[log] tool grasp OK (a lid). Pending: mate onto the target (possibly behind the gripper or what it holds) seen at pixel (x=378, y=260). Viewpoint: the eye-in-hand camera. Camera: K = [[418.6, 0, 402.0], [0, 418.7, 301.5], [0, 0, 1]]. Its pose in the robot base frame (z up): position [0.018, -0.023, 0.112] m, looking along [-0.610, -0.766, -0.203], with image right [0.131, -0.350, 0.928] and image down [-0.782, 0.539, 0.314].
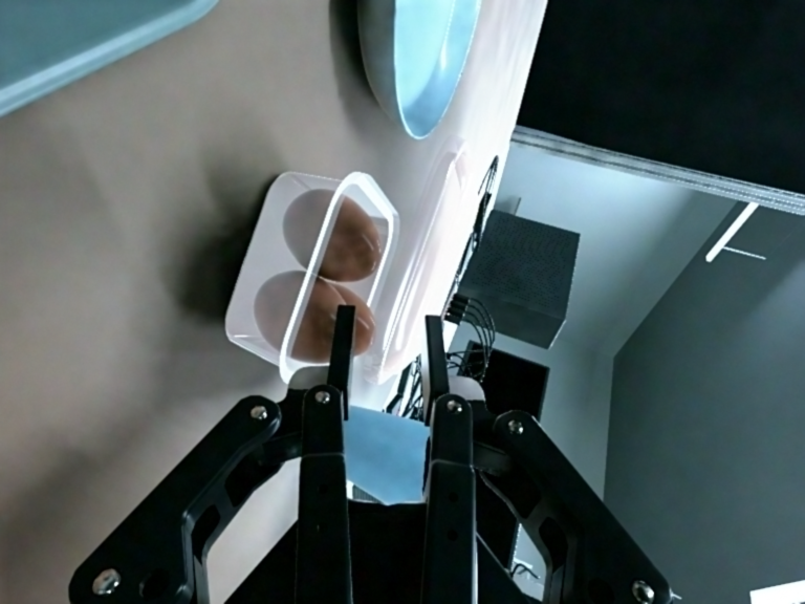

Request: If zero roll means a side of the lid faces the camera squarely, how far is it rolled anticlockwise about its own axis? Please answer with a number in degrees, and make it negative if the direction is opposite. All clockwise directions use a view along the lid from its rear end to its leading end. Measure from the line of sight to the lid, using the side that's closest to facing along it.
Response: 0
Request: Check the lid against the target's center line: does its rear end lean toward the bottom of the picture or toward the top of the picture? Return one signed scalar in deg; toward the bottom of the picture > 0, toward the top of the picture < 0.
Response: +2
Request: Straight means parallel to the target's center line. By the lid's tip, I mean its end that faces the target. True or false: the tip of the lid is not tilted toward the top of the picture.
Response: False
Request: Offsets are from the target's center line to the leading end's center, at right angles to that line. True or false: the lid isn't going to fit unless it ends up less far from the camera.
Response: False
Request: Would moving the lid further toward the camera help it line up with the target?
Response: No
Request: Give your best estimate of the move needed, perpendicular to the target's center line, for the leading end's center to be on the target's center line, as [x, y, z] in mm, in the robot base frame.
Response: [-4.4, -0.5, 0.0]
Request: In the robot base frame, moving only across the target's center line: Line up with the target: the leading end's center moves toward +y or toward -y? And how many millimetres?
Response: -y, 0.5 mm
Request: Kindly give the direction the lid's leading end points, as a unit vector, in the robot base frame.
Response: [0.05, 0.00, -1.00]
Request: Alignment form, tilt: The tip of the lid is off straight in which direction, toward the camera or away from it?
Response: The tip is off straight by 2° toward the camera.
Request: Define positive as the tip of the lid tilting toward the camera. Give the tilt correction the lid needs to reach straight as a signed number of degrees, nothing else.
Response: -2
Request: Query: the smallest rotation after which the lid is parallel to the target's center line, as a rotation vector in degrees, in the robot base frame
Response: [0, 3, 0]
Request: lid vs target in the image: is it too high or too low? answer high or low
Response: high
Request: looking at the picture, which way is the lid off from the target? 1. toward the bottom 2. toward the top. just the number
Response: 2
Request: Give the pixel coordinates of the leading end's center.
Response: (421,266)
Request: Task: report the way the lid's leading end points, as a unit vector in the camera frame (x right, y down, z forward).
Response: [-0.92, -0.35, 0.17]
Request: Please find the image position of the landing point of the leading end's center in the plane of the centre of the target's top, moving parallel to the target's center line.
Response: (379,252)
